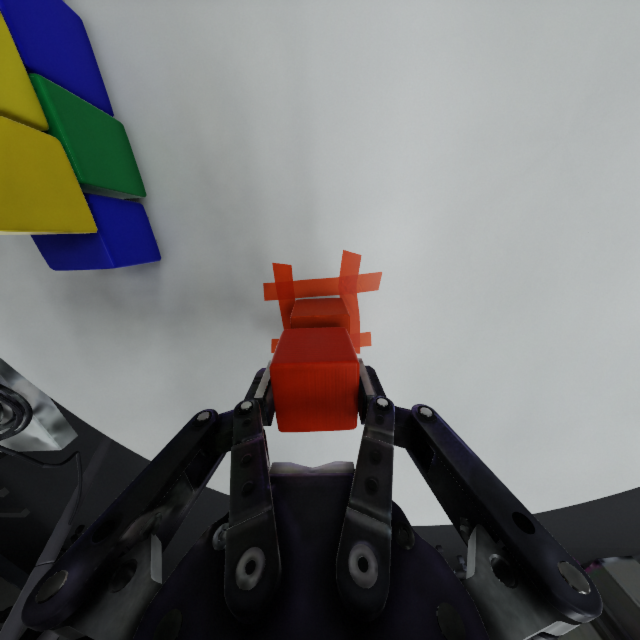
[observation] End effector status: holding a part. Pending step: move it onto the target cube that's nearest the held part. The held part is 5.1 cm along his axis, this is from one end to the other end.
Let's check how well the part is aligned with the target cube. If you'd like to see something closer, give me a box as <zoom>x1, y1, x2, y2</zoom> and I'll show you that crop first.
<zoom>230, 280, 390, 440</zoom>
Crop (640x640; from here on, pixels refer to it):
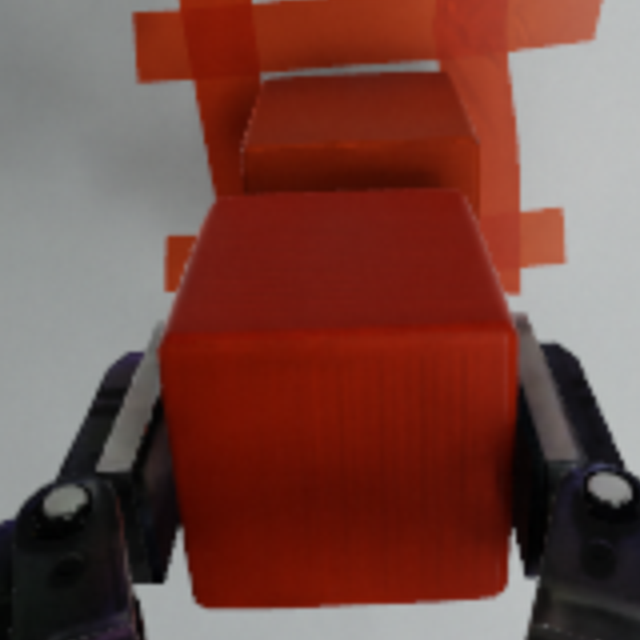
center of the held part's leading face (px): (343, 302)
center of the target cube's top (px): (364, 252)
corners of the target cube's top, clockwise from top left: (237, 149), (482, 139), (477, 343), (259, 352)
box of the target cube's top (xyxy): [237, 139, 482, 352]
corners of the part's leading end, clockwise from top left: (209, 192), (467, 184), (464, 401), (232, 409)
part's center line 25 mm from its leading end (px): (342, 377)
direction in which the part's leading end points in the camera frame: [-0.01, -0.35, 0.94]
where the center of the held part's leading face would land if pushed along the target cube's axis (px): (344, 276)
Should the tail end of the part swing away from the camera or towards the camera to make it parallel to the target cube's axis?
away
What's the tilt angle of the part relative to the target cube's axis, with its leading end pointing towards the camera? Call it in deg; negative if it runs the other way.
-3
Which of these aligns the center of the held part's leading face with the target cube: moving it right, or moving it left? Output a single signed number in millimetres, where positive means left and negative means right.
-4.3
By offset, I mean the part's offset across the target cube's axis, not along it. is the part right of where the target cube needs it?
no
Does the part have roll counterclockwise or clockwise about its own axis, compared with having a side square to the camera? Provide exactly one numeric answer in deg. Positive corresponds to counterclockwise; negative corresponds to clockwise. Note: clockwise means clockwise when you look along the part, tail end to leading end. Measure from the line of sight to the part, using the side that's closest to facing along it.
3
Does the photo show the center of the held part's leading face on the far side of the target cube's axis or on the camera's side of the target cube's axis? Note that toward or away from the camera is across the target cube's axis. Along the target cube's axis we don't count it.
far side
